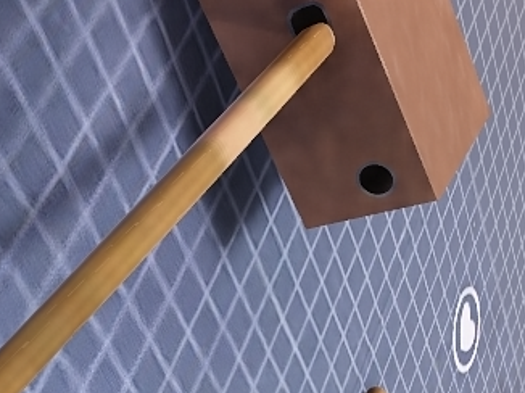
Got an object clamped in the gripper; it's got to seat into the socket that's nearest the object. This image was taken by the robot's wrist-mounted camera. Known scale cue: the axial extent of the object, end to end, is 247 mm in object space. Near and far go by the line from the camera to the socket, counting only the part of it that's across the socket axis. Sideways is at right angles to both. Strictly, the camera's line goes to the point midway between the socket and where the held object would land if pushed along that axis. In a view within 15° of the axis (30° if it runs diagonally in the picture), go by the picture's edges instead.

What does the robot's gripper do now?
Move the object 0.0036 m to the left and 0.0029 m further from the camera. Then guide it straight in.
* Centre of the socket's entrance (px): (309, 24)
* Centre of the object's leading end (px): (322, 35)
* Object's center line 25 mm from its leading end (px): (274, 87)
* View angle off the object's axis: 31 deg
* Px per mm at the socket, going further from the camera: 4.3
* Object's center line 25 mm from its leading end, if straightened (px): (275, 87)
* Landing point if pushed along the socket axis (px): (330, 26)
